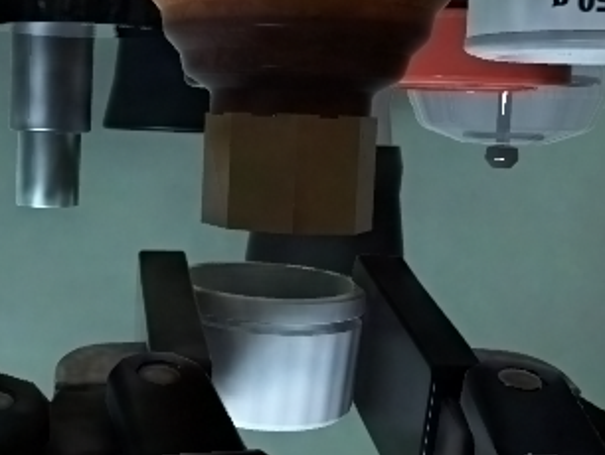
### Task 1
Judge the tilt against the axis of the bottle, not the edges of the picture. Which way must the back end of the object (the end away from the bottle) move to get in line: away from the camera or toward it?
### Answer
Toward it

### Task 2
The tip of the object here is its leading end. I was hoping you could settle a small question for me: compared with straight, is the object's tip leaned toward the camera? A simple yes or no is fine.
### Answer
Yes

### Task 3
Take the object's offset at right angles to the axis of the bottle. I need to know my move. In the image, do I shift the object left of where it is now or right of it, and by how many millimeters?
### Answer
Right of it, 2.5 mm
